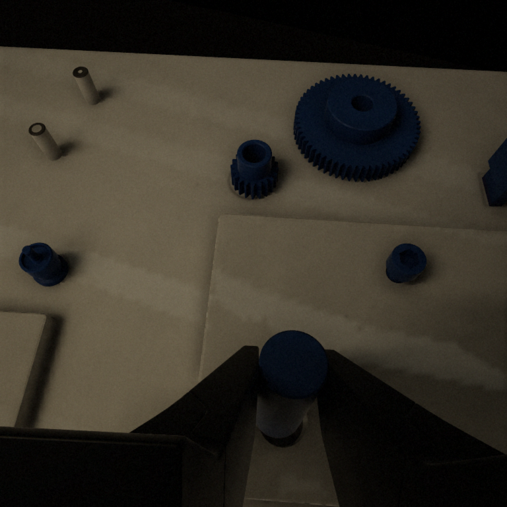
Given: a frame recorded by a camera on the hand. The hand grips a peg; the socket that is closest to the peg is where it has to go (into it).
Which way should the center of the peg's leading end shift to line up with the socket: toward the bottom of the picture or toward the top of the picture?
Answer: down

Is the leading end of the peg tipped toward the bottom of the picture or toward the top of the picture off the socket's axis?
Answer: down

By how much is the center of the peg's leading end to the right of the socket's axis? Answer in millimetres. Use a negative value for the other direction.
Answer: -2

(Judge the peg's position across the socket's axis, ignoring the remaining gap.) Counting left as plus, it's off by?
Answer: 2 mm
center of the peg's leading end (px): (277, 411)
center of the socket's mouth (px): (282, 420)
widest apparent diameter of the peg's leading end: 52 px
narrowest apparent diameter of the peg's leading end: 48 px
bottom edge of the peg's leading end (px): (278, 438)
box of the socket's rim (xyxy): [258, 394, 307, 446]
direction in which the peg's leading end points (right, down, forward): [-0.03, 0.55, 0.83]
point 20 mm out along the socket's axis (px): (287, 416)

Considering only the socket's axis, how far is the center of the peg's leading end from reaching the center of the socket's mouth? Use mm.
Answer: Can't tell exactly from nearly end-on: probably 0 to 16 mm. A look from the side would settle it.
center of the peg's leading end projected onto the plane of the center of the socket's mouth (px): (276, 413)
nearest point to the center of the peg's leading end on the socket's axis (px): (284, 418)
